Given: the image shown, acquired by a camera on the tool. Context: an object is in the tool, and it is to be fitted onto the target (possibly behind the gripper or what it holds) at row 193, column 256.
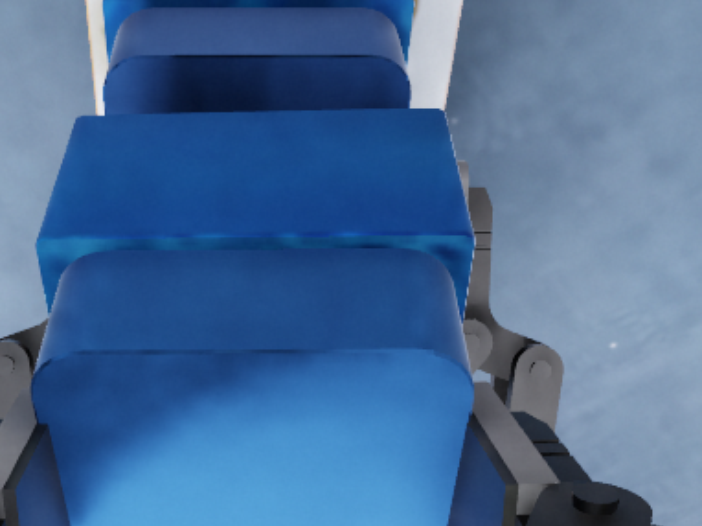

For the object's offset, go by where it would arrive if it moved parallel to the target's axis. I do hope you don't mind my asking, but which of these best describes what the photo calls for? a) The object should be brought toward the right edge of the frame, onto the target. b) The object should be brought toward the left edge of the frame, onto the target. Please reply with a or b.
b
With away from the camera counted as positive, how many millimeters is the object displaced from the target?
3.1 mm
